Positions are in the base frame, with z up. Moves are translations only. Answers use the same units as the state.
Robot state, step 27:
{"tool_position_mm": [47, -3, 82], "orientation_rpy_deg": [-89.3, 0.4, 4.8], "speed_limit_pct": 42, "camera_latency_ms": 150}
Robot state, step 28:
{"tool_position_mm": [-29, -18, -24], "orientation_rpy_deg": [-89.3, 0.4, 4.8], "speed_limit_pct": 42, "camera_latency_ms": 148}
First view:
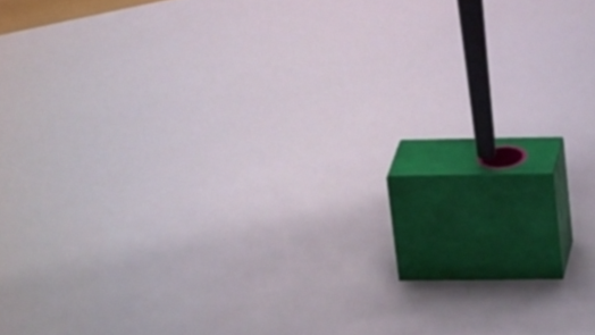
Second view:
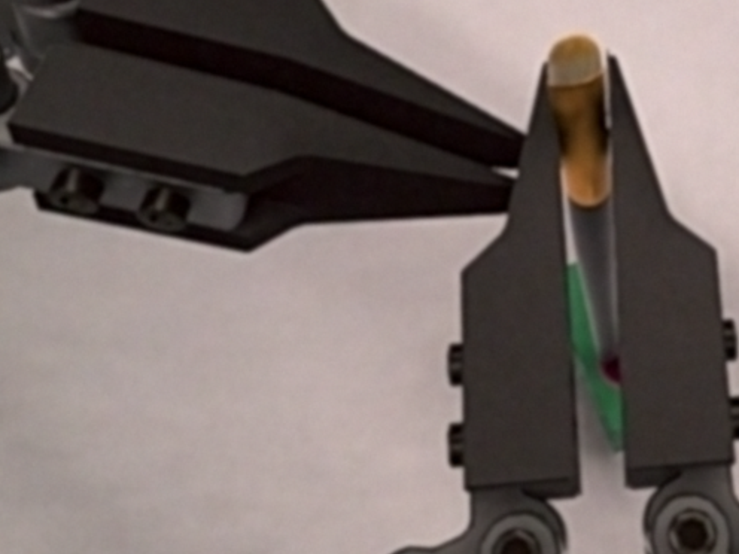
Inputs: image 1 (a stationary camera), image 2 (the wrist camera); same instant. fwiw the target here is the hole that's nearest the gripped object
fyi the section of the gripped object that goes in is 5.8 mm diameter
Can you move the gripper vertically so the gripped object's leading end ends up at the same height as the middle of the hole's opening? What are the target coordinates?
[-29, -18, -26]
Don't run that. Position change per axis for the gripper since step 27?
[-76, -15, -106]
